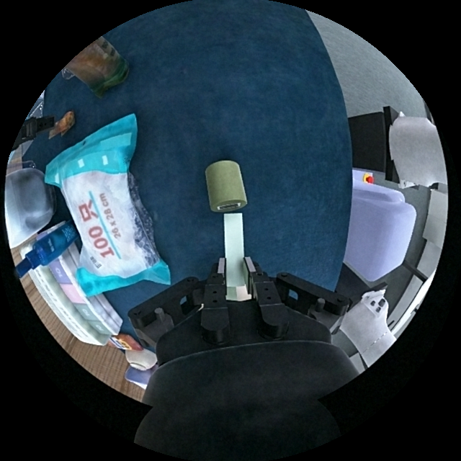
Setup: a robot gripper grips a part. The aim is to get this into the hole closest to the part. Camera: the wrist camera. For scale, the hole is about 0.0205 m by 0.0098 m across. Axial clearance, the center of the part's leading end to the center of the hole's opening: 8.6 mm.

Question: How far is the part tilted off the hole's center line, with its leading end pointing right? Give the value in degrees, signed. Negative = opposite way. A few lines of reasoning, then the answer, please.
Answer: Leading end at [232, 214]
50 mm back along its center line: [234, 261]
If it were straight, that would be at [241, 260]
The difference has a component of 6.5 px left
At about 0.96 px/mm, that's 6.5 / 0.96 = 6.8 mm
Its rear end leans asin(6.8 / 50) = 8° that way, so its leading end points right
=> 8
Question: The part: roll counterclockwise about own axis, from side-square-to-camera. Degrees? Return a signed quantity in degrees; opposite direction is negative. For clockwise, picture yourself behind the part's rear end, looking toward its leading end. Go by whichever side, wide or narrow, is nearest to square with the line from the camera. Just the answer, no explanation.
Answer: -3
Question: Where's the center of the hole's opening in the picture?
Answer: [229, 206]
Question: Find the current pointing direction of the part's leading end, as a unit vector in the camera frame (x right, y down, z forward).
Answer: [-0.04, -0.99, 0.14]
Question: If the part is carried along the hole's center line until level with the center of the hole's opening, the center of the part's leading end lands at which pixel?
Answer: [231, 207]
